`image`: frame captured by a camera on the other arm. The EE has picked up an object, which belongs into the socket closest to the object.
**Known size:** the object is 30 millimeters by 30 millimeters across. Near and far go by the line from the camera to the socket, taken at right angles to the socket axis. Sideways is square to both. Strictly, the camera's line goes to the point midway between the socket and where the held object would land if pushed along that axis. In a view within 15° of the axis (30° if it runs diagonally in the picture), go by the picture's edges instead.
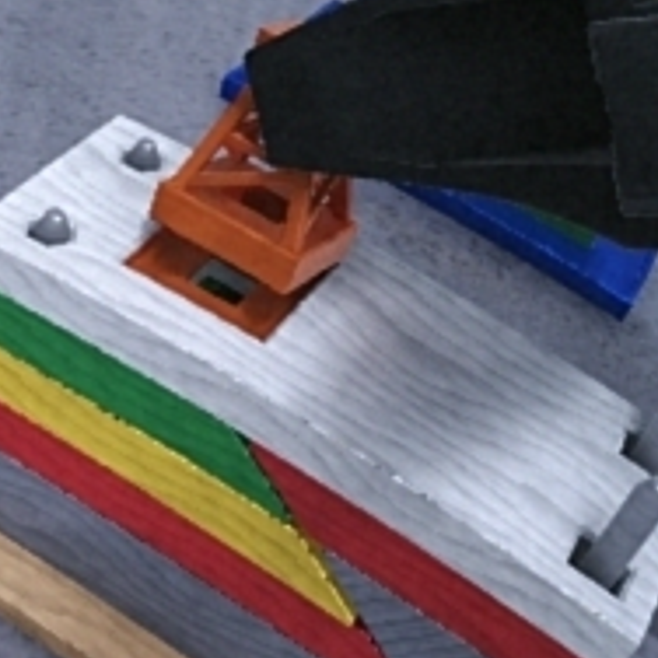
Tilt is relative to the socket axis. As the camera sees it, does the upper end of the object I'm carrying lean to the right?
Yes

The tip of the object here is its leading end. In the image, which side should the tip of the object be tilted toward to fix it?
Right

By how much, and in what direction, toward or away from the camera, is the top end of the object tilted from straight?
12° away from the camera

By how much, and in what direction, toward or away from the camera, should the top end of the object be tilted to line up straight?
12° toward the camera

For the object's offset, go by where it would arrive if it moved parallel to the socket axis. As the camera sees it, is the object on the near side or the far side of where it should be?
the far side

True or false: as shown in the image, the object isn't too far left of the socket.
True

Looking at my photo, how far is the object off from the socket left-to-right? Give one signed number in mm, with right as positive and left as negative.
+2 mm
